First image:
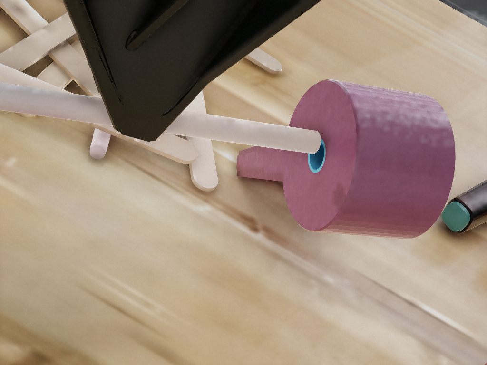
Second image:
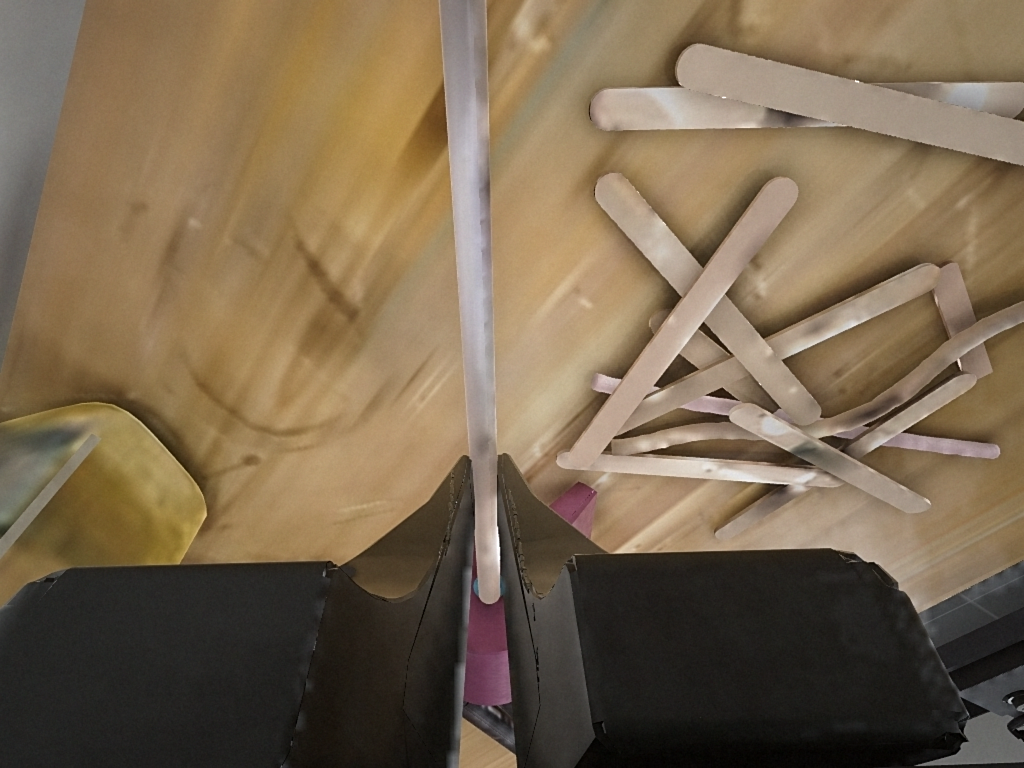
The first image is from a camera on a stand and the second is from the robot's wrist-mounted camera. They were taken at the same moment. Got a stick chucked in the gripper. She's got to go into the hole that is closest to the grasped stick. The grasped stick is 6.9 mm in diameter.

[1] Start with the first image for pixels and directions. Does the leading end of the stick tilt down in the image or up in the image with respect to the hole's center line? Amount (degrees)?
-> down, 1 degree
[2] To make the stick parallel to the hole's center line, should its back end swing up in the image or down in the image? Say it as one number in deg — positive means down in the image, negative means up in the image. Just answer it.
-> 1
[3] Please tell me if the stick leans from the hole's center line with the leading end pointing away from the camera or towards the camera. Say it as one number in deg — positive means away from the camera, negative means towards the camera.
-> 2
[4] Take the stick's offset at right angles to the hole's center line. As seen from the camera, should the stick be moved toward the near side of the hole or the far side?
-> far
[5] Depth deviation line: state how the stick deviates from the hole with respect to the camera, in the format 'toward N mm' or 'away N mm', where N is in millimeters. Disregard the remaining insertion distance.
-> toward 3.4 mm
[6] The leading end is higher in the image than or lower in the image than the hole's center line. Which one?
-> higher
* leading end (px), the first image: [315, 142]
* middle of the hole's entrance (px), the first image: [316, 155]
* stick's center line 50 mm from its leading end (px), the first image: [160, 119]
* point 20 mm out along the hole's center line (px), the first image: [257, 148]
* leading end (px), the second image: [489, 594]
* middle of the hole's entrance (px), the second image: [489, 585]
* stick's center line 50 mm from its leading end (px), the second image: [484, 493]
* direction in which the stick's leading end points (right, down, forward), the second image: [0.00, 0.78, 0.62]
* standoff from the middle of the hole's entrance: 2.9 mm
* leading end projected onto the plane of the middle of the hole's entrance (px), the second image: [489, 599]
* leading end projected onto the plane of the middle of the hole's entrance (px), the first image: [323, 143]
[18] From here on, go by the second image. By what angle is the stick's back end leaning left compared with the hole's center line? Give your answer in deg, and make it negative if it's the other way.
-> 1
